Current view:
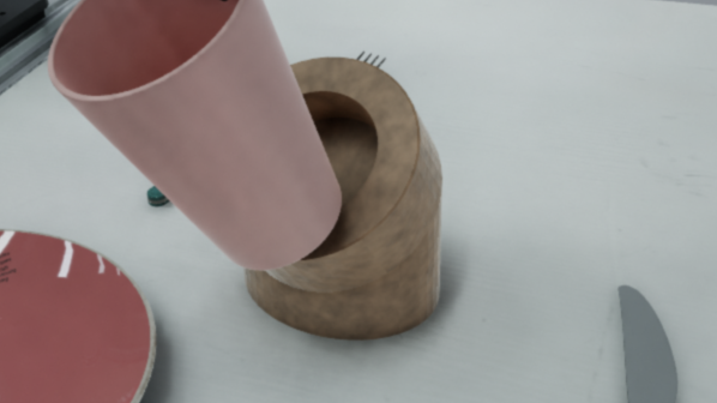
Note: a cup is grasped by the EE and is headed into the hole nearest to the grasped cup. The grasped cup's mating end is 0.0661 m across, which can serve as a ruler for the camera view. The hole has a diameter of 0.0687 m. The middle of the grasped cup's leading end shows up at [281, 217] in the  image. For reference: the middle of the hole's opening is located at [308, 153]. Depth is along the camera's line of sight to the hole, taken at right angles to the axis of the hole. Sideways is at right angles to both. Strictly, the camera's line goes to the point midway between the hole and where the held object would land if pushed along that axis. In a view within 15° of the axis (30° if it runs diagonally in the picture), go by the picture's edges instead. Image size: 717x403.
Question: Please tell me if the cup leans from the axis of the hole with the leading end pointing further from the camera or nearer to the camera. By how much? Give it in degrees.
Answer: nearer, 13.2°

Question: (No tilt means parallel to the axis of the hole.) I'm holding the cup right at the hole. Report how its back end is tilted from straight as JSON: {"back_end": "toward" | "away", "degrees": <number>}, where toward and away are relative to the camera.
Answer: {"back_end": "away", "degrees": 13.2}

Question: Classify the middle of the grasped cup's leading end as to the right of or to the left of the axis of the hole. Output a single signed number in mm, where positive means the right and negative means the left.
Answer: -29

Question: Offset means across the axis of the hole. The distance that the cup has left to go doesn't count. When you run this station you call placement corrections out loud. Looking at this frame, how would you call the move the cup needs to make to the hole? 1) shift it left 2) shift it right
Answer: 2

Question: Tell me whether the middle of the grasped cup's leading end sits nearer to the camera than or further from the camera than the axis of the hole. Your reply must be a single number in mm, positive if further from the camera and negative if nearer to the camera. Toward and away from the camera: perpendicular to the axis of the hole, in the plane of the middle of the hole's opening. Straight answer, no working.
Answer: -23

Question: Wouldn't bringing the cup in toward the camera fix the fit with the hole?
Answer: No

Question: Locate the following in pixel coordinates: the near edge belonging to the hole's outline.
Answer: [348, 200]

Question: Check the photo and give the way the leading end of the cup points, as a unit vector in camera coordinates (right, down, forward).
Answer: [0.42, 0.64, 0.64]

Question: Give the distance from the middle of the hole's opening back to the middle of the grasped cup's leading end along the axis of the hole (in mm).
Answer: 7 mm

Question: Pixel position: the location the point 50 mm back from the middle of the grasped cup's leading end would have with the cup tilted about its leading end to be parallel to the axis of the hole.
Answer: [237, 168]

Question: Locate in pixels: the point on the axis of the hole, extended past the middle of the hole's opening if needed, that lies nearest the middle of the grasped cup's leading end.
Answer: [302, 146]

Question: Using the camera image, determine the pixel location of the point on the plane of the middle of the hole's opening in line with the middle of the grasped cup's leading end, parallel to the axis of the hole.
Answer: [287, 223]
